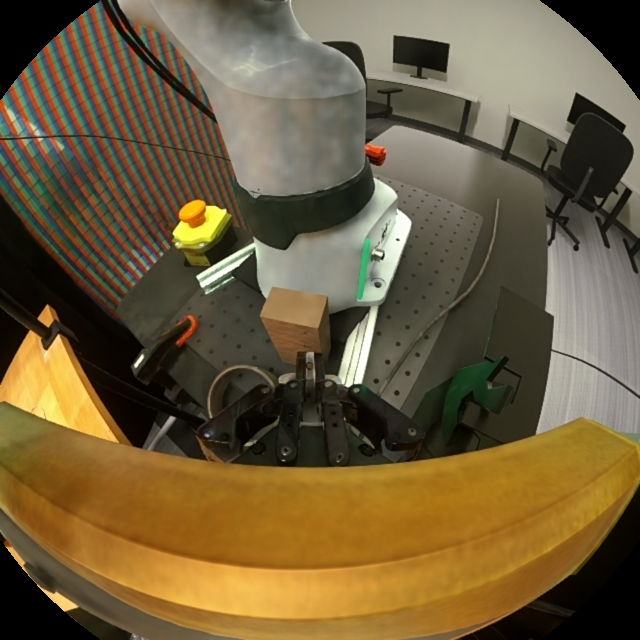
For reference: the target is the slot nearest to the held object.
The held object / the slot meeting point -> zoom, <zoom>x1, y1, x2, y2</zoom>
<zoom>260, 290, 360, 390</zoom>
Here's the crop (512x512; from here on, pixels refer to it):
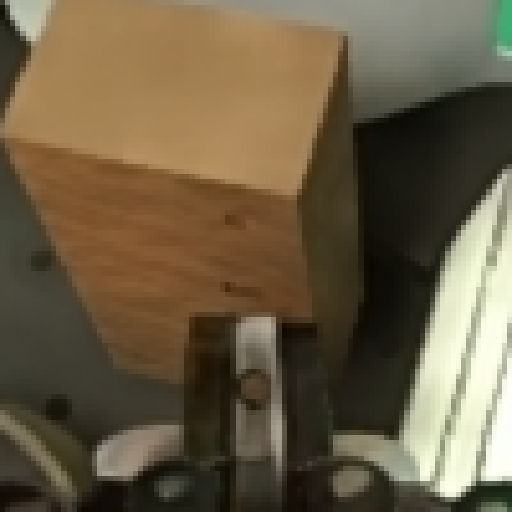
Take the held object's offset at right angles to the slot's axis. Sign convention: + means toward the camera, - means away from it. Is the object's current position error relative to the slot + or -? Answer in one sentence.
The error is +.
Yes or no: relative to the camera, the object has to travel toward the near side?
No
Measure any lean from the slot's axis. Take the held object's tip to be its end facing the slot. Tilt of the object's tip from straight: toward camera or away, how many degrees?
Toward, 15°
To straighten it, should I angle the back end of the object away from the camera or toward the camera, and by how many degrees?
Toward the camera, 15 degrees
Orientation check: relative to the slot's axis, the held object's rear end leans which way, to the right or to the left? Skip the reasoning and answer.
Right
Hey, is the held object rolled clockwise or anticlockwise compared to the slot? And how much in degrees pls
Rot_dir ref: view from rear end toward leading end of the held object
Hard to tell from this view: probably between 26° clockwise and 13° anticlockwise. I'd look again from closer, or from another side.
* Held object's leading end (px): (257, 316)
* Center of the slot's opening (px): (257, 294)
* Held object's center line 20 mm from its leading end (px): (252, 439)
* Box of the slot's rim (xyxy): [222, 280, 291, 307]
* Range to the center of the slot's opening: 23.3 cm
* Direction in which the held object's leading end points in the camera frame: [0.03, -0.98, 0.22]
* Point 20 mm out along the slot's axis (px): (224, 401)
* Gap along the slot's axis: 7.2 mm
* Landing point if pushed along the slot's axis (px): (269, 277)
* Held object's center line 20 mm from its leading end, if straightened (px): (223, 430)
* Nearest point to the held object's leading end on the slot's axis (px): (245, 332)
